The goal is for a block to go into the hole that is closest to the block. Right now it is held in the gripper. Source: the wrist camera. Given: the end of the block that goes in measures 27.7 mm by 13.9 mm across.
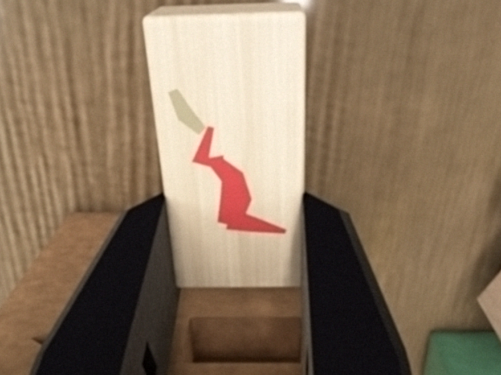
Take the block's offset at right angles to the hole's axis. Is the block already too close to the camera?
No

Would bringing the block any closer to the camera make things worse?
No

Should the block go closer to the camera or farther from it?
Closer
